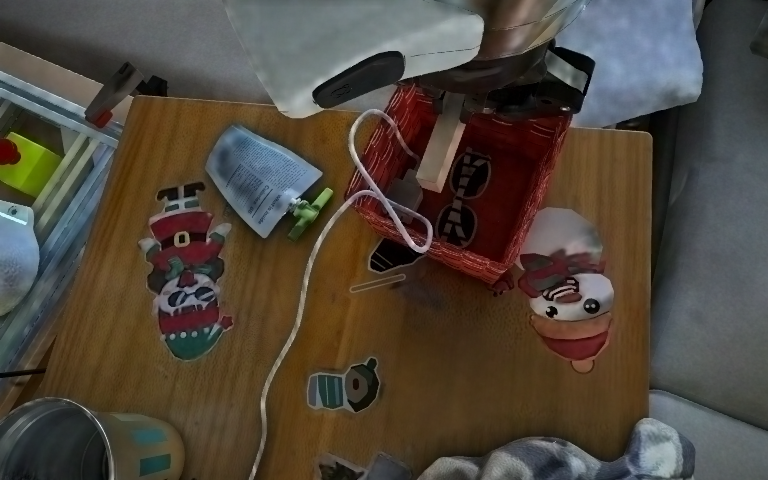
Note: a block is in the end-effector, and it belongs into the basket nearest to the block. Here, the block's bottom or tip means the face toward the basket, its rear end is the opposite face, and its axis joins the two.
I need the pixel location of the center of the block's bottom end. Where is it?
(449, 141)

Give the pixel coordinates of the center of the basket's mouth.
(457, 160)

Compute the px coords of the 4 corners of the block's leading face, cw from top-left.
(456, 91), (476, 96), (440, 193), (421, 187)

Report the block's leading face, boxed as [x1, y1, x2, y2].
[421, 91, 476, 193]

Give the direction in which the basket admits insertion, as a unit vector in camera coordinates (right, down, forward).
[0.12, 0.29, 0.95]

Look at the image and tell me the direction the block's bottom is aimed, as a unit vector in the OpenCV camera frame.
[0.23, 0.17, 0.96]

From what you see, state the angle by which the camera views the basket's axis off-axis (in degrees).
25

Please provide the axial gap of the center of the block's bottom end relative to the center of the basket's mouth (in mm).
16.2

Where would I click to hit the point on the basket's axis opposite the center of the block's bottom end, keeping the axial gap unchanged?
(457, 150)

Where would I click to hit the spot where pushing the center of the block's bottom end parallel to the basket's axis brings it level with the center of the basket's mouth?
(449, 152)

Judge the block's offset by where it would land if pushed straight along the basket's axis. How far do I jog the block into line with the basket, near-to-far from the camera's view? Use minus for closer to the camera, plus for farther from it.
-6.9 mm

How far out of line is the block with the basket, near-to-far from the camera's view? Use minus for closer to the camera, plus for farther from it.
+6.9 mm

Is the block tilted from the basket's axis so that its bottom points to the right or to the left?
Right

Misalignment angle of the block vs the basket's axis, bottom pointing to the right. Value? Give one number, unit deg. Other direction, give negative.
6

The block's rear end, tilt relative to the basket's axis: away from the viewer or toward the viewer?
Toward
